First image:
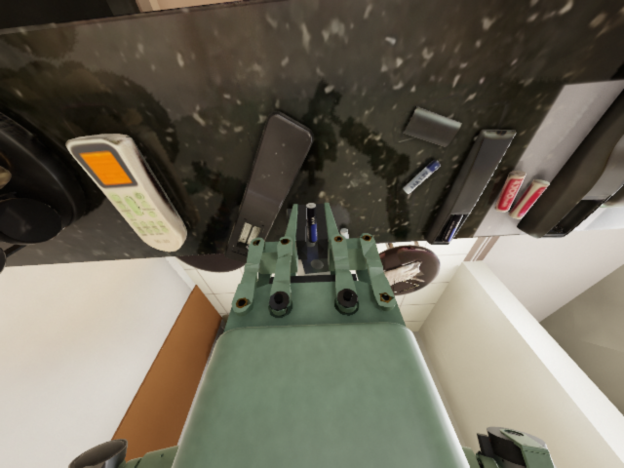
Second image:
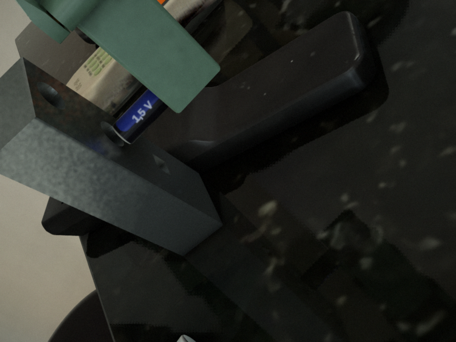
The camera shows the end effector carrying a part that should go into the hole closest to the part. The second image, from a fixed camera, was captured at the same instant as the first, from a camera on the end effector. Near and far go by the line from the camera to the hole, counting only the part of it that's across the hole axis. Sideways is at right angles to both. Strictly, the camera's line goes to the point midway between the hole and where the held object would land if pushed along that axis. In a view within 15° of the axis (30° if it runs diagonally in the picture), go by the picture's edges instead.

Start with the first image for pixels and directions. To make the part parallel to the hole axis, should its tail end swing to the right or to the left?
right
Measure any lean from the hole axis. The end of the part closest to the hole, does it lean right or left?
It leans right.
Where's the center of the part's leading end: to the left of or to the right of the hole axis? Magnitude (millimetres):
right, 2.7 mm
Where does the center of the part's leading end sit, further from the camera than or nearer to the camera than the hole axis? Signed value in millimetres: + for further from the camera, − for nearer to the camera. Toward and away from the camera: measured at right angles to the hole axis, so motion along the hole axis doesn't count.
2.1
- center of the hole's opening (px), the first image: [309, 242]
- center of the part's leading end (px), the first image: [312, 240]
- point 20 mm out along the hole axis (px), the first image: [312, 228]
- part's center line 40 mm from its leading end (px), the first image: [311, 208]
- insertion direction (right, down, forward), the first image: [-0.17, 0.76, 0.63]
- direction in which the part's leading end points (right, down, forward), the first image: [0.04, 0.77, 0.63]
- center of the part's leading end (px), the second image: [120, 135]
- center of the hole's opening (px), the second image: [112, 133]
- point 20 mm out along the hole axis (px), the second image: [149, 100]
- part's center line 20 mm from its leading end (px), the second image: [157, 98]
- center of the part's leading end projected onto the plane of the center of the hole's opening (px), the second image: [115, 140]
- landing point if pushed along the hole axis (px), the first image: [312, 242]
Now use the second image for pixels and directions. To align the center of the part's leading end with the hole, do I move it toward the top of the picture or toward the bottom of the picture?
up
